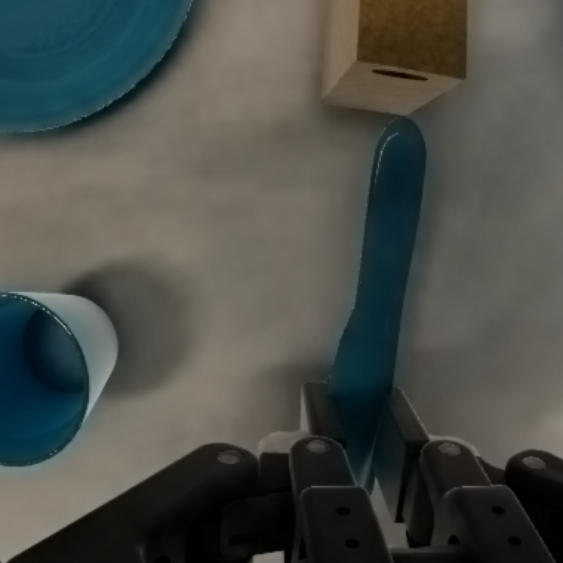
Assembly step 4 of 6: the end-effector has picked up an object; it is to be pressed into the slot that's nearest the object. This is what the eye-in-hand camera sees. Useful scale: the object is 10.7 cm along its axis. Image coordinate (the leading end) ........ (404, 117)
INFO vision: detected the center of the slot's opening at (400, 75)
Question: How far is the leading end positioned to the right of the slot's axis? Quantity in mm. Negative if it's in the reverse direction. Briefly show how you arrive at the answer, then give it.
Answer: Leading end at (404, 117), slot at (400, 75)
Gap along the axis ≈ 10.3 mm
Pushed straight in, it lands at (407, 76)
Its miss has a component of 6.8 px to the right
Scale that way ≈ 4.22 px/mm
Offset = 6.8 / 4.22 = 1.6 mm
Answer: 1.6

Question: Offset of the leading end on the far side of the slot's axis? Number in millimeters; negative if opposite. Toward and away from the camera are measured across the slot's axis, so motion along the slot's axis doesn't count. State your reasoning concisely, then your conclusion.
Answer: Leading end at (404, 117), slot at (400, 75)
Gap along the axis ≈ 10.3 mm
Pushed straight in, it lands at (407, 76)
Its miss has a component of 0.8 px further from the camera
Scale that way ≈ 1.19 px/mm
Offset = 0.8 / 1.19 = 0.7 mm
Answer: 0.7

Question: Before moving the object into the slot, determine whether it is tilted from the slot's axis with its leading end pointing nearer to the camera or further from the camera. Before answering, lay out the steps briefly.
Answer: If it were straight, the object would be seen about 77° from end-on
It's seen about 88° from end-on
Its tail end leans 88 - 77 = 11° further from the camera, so its leading end points nearer to the camera
Answer: nearer

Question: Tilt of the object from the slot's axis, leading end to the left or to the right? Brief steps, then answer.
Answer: Leading end at (404, 117)
50 mm back along its center line: (378, 320)
If it were straight, that would be at (386, 329)
The difference has a component of 9.5 px to the left
At about 4.11 px/mm, that's 9.5 / 4.11 = 2.3 mm
Its tail end leans asin(2.3 / 50) = 3° that way, so its leading end points to the right
Answer: right
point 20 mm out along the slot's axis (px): (395, 156)
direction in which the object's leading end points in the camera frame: [0.08, -0.94, -0.33]
